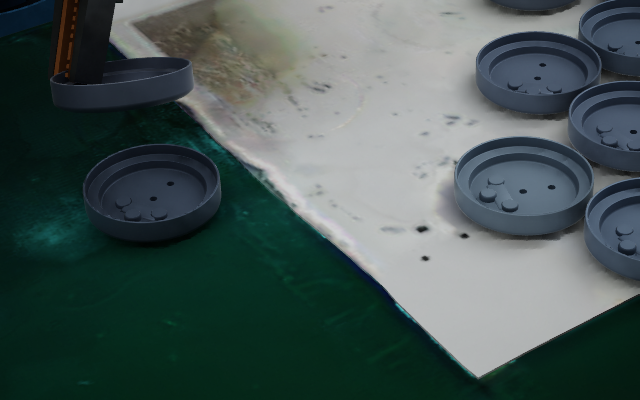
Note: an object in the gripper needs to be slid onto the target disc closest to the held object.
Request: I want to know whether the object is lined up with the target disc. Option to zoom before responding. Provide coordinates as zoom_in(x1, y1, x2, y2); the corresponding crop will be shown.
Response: zoom_in(10, 0, 270, 260)
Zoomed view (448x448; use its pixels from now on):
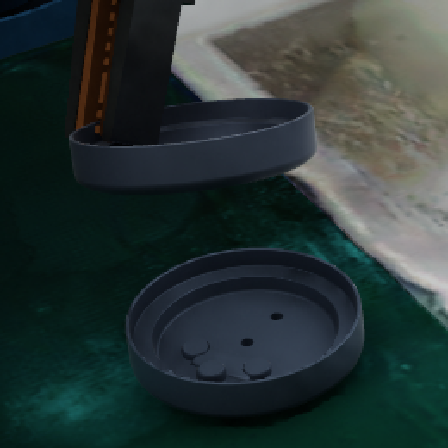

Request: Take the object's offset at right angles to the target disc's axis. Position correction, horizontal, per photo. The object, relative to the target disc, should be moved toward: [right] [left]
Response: Right

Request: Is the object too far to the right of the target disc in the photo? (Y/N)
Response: N

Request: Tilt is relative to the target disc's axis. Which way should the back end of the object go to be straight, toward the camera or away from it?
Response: Toward the camera, by 21°.

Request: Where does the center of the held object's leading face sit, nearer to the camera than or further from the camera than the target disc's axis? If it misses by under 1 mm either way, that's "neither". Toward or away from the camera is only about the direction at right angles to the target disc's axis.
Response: further

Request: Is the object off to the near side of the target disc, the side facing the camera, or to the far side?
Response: far

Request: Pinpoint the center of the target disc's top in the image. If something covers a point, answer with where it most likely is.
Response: (243, 313)

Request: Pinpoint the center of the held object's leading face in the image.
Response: (198, 170)

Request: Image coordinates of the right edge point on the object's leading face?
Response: (315, 156)

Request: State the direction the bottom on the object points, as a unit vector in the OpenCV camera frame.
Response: [0.10, 0.96, 0.26]

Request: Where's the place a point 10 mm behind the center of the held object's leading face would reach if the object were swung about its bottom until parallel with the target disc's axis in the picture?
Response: (193, 138)

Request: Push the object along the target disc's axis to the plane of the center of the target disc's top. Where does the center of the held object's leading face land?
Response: (215, 302)
